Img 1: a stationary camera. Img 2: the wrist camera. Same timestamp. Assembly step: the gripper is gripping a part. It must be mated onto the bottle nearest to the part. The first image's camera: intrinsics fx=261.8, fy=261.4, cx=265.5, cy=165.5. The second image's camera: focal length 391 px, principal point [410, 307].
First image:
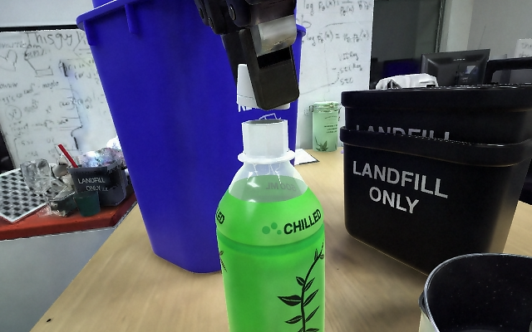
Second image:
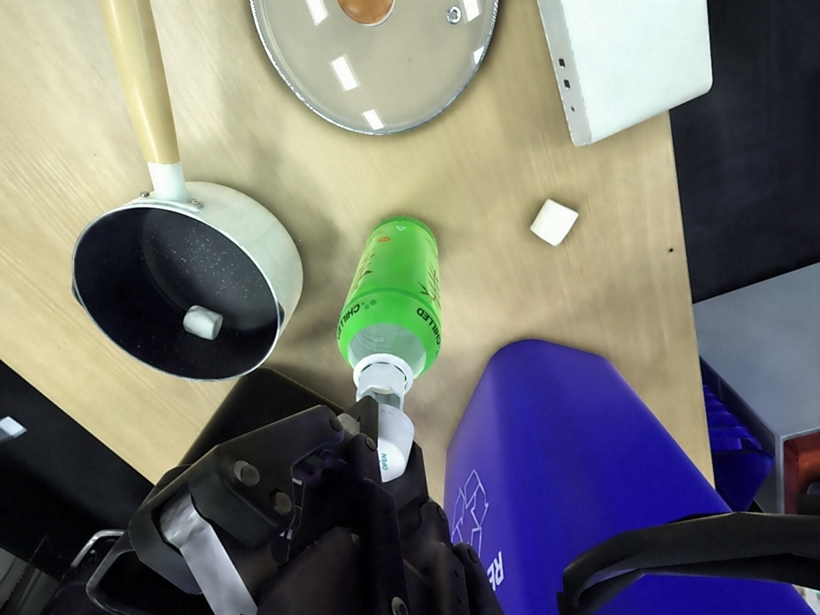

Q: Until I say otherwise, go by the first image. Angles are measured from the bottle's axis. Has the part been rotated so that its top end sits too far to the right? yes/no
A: yes
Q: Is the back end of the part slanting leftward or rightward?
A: It slants rightward.
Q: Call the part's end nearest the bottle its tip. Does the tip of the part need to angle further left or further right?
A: Further right
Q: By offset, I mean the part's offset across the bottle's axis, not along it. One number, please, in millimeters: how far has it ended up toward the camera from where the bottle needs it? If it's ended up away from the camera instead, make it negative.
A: -8.2 mm
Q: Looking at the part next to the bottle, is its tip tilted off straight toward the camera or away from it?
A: Its tip is tilted off away from the camera.
